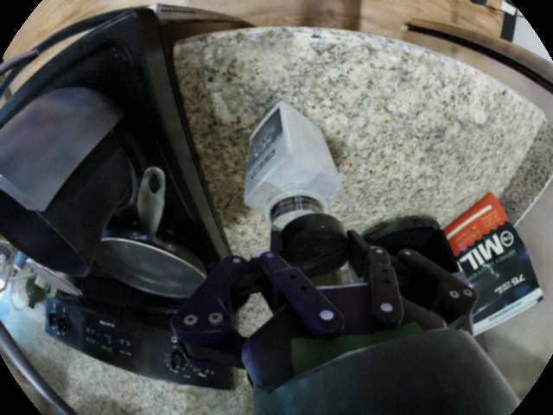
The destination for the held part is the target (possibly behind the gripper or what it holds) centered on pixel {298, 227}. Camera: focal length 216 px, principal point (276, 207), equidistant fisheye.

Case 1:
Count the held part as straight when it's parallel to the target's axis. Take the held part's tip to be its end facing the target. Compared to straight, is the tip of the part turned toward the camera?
No
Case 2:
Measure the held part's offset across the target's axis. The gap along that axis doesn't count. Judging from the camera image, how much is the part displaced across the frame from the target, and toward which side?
9.9 mm toward the right
